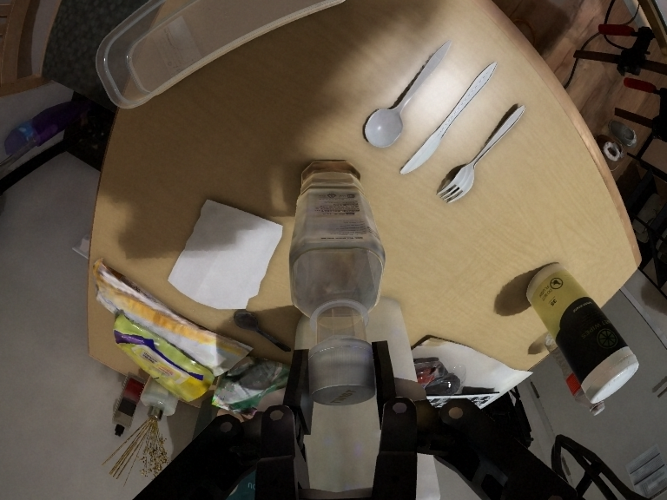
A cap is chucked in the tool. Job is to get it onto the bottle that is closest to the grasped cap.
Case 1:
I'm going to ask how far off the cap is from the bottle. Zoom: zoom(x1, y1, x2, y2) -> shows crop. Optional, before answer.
zoom(260, 310, 400, 450)
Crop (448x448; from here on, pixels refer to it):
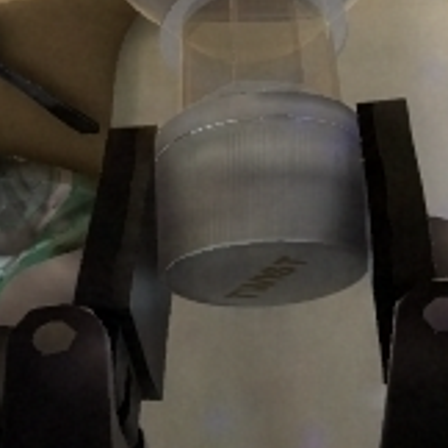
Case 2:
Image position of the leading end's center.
(258, 143)
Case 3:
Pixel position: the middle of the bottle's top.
(259, 132)
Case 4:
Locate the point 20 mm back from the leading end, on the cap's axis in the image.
(266, 268)
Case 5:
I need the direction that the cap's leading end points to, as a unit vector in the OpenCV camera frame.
[-0.04, -0.69, 0.73]
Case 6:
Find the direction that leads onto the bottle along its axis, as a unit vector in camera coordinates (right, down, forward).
[-0.03, -0.56, 0.83]
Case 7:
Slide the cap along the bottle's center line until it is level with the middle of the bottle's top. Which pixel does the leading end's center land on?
(257, 118)
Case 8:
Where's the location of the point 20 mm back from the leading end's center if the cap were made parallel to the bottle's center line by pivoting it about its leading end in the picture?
(265, 258)
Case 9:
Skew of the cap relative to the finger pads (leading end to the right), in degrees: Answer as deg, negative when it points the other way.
-1
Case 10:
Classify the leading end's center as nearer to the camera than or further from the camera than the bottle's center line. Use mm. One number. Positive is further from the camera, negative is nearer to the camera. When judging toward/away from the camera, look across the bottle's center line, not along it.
-3.5
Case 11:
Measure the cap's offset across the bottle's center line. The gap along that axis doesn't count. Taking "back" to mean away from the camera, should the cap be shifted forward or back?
back
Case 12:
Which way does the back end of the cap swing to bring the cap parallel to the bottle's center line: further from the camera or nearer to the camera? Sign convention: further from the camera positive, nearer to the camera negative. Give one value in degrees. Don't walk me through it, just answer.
-10
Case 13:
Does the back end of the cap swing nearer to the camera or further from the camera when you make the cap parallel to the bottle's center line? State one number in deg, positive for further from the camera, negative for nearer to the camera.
-10
